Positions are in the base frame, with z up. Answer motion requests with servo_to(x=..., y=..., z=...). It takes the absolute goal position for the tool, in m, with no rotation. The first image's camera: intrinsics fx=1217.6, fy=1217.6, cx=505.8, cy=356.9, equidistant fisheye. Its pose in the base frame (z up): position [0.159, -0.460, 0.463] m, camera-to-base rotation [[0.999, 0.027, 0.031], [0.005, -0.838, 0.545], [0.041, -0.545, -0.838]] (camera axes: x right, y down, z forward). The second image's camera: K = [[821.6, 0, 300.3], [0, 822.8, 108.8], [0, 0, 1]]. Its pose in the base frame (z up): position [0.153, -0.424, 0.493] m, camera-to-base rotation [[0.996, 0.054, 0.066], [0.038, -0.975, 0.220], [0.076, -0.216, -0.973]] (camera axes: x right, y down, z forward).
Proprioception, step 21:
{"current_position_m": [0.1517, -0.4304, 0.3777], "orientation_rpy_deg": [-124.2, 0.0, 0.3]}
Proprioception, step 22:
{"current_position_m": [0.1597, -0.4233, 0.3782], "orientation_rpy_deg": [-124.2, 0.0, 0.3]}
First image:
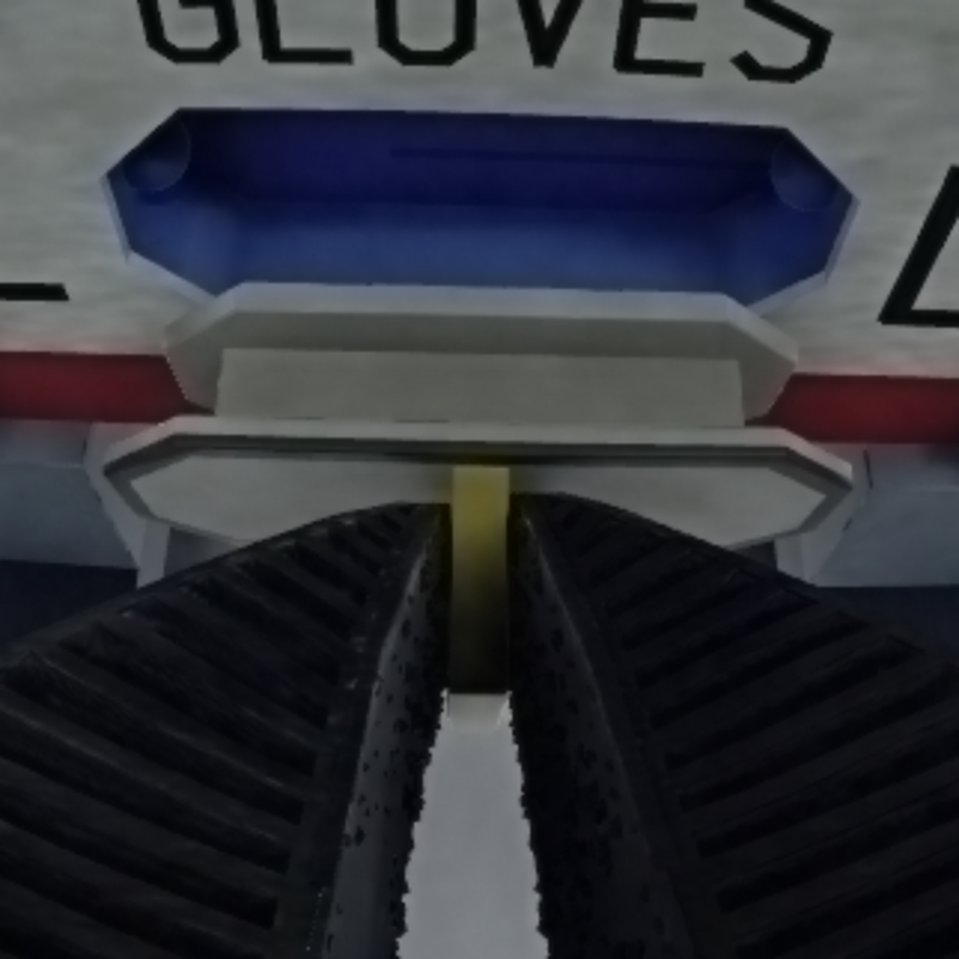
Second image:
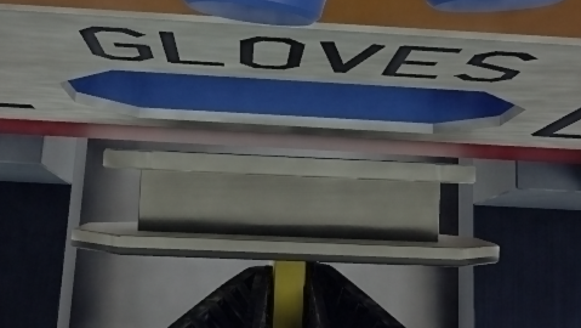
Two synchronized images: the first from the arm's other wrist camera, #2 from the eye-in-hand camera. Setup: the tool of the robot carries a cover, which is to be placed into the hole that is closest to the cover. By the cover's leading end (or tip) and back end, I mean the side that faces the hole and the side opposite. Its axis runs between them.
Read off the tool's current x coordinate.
0.1597

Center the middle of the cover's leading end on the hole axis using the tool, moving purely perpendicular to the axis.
servo_to(x=0.1591, y=-0.4233, z=0.3881)

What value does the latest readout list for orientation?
[-124.2, 0.0, 0.3]

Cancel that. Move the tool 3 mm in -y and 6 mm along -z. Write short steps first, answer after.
Now at [0.1597, -0.4233, 0.3782]
Move by [0.0000, -0.0030, -0.0060]
x: 0.1597 + 0.0000 = 0.1597
y: -0.4233 - 0.0030 = -0.4263
z: 0.3782 - 0.0060 = 0.3722
Final answer: servo_to(x=0.1597, y=-0.4263, z=0.3722)

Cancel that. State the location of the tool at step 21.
[0.1517, -0.4304, 0.3777]
